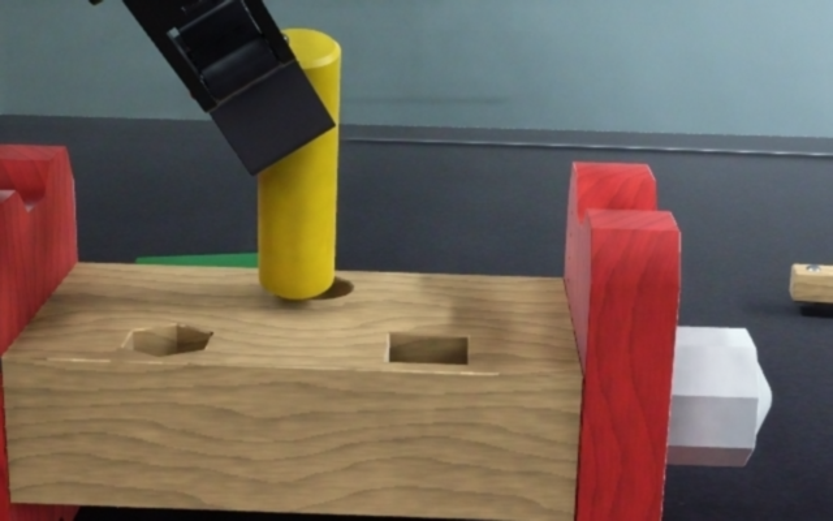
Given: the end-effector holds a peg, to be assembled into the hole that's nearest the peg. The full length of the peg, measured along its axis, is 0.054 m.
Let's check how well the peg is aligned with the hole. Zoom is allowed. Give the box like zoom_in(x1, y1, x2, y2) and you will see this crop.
zoom_in(120, 110, 390, 380)
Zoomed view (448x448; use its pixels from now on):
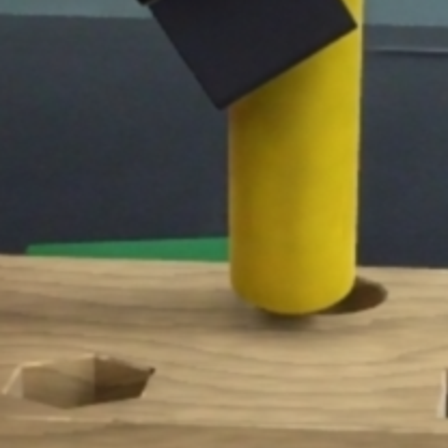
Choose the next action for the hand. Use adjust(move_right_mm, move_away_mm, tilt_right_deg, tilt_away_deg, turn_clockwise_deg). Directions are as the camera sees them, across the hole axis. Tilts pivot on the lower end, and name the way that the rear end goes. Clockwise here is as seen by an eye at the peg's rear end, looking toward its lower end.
adjust(3.8, 7.8, -1, 17, 0)
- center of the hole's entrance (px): (322, 294)
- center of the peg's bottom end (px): (292, 282)
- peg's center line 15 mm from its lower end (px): (293, 182)
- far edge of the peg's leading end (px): (292, 247)
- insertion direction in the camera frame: [-0.02, 0.95, 0.30]
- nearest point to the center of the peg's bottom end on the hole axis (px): (322, 263)
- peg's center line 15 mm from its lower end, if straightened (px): (292, 167)
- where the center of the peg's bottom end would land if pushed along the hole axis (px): (292, 313)
